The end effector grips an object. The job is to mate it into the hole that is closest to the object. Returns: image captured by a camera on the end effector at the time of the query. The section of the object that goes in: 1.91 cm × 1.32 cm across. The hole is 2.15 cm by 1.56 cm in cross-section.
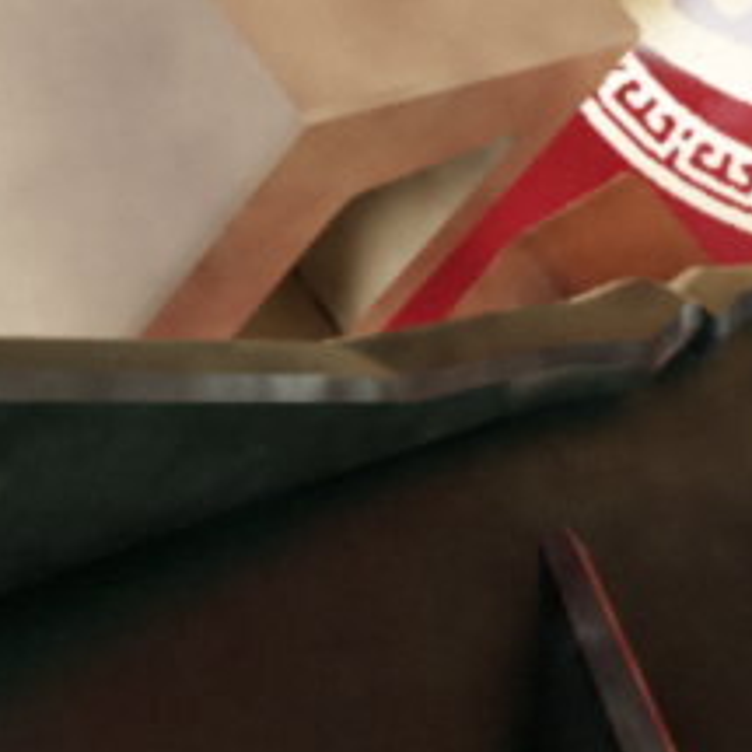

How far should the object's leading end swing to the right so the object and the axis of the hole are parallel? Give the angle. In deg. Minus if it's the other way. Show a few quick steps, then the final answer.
Leading end at [496, 273]
10 mm back along its center line: [591, 395]
If it were straight, that would be at [592, 397]
The difference has a component of 0.0 px to the left
At about 16.23 px/mm, that's 0.0 / 16.23 = 0.0 mm
Its rear end leans asin(0.0 / 10) = 0° that way
Final answer: 0

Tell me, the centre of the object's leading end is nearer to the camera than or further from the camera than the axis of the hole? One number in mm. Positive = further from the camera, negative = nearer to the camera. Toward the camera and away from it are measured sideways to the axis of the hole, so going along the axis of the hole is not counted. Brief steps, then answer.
Leading end at [496, 273], hole at [352, 267]
Gap along the axis ≈ 4.0 mm
Pushed straight in, it lands at [459, 226]
Its miss has a component of 33.3 px further from the camera
Scale that way ≈ 4.03 px/mm
Offset = 33.3 / 4.03 = 8.3 mm
Final answer: 8.3

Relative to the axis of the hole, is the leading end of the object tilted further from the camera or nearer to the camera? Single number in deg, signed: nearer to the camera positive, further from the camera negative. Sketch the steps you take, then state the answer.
If it were straight, the object would be seen about 78° from end-on
It's seen about 74° from end-on
Its rear end leans 78 - 74 = 4° nearer to the camera, so its leading end points further from the camera
Final answer: -4

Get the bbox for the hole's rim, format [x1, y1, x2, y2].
[194, 130, 523, 387]
